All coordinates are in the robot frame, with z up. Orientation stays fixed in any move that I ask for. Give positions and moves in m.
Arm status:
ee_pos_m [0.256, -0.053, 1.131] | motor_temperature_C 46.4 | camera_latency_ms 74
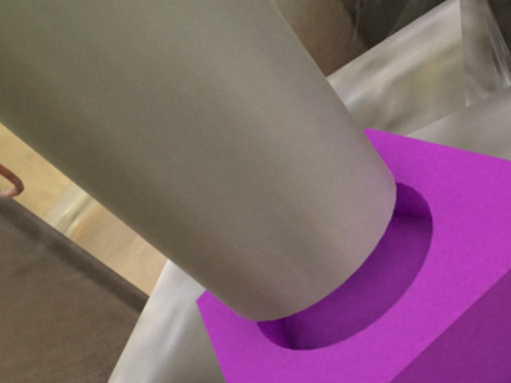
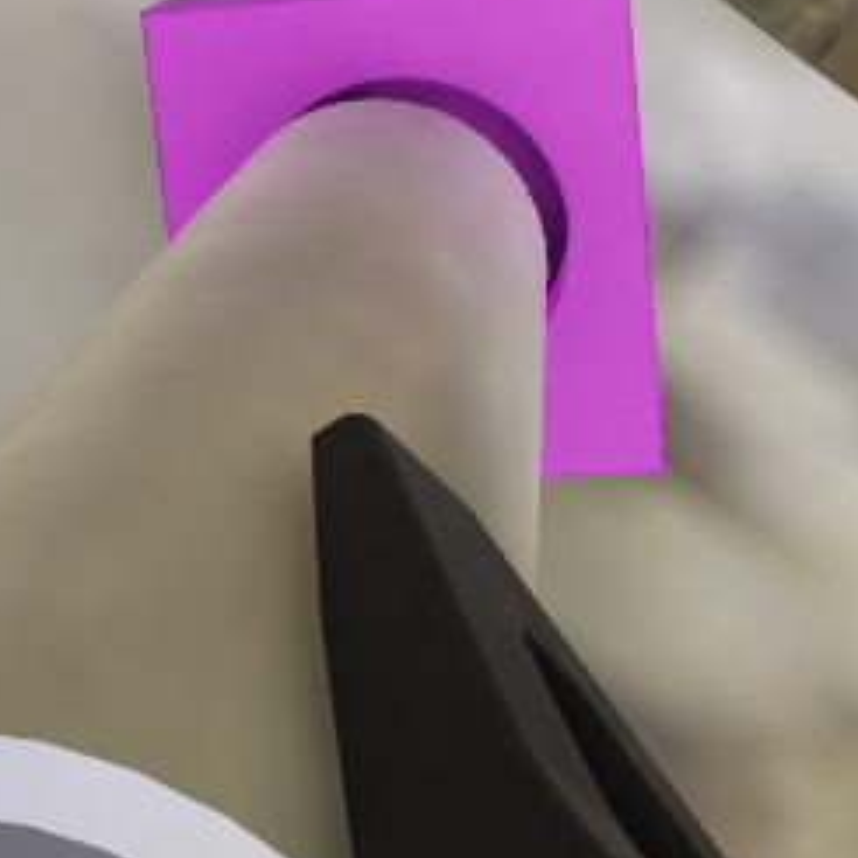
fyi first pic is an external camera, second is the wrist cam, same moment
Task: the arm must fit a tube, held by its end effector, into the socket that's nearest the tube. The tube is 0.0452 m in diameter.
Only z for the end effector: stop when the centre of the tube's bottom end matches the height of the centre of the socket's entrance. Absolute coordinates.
[0.256, -0.053, 1.122]
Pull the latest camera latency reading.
74 ms
